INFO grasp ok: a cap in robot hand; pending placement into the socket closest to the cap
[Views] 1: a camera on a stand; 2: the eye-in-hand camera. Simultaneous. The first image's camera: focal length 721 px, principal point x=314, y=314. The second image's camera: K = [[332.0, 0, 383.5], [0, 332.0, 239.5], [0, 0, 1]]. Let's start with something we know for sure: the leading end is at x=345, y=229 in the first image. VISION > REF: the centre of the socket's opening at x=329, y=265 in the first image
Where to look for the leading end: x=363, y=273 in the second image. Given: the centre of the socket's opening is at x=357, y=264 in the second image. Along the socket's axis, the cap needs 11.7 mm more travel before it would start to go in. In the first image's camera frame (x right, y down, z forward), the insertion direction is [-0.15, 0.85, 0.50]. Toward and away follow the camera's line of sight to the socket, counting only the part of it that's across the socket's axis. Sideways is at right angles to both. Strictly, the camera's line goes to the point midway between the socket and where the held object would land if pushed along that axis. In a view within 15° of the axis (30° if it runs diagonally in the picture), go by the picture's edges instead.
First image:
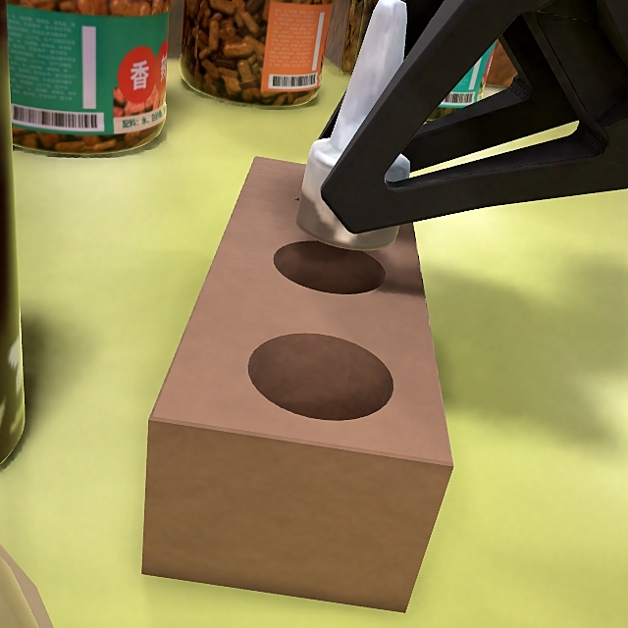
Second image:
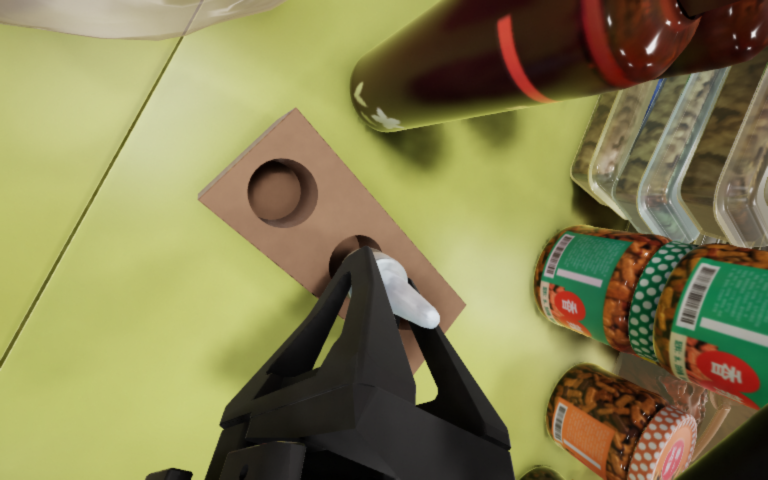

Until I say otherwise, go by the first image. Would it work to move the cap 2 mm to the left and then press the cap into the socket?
Yes. It's already straight, so go ahead.
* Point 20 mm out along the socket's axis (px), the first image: x=341, y=199
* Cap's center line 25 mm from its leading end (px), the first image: x=364, y=139
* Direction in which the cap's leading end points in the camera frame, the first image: [-0.17, 0.86, 0.49]
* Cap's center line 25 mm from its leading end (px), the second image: x=387, y=290
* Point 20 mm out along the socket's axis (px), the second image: x=374, y=274
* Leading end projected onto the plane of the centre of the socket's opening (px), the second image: x=354, y=268
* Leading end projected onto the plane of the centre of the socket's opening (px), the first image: x=338, y=266

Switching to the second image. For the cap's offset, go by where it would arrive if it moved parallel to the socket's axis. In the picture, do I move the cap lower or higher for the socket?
Move it higher in the picture.

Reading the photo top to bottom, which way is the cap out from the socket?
Toward the bottom

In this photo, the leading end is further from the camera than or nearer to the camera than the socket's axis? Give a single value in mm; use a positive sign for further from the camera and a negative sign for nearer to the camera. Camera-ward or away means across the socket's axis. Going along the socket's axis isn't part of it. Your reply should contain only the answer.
0
